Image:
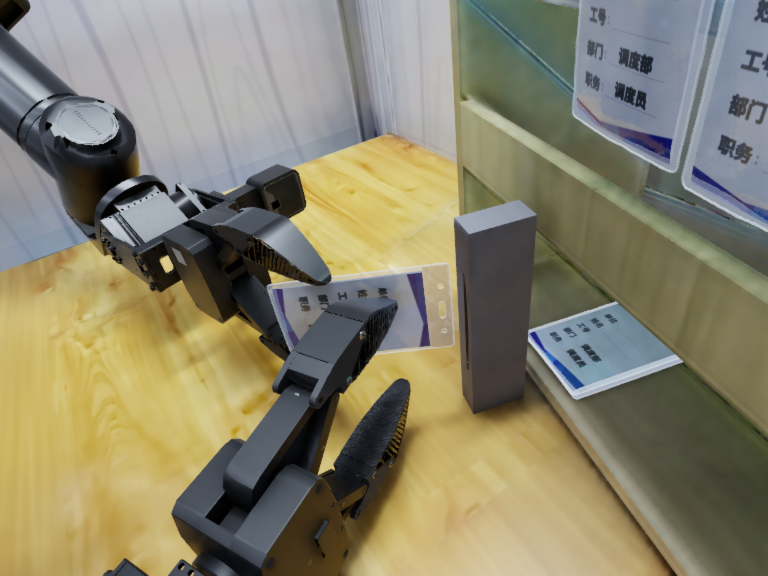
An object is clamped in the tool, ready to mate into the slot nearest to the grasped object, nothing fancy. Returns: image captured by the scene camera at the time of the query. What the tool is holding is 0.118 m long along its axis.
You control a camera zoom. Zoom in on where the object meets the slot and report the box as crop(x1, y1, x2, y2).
crop(200, 180, 490, 470)
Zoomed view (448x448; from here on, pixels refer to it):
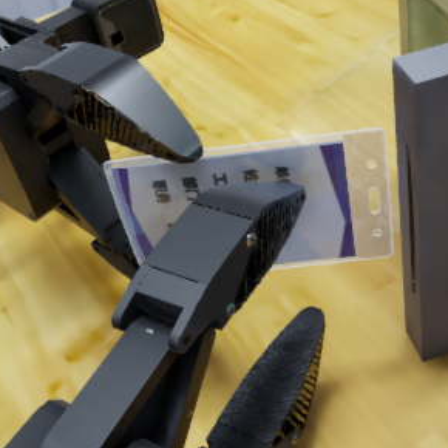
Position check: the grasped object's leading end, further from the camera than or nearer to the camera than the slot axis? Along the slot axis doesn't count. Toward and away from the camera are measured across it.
Nearer
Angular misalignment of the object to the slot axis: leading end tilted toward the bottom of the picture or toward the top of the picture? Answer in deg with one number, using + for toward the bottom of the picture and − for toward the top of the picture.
11
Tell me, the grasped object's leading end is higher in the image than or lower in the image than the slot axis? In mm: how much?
Higher, 15.3 mm
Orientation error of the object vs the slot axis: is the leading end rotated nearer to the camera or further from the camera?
Nearer
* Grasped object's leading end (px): [390, 197]
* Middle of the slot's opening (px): [411, 227]
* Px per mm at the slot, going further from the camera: 0.6
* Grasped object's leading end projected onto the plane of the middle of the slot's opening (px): [409, 191]
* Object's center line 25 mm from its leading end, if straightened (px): [336, 214]
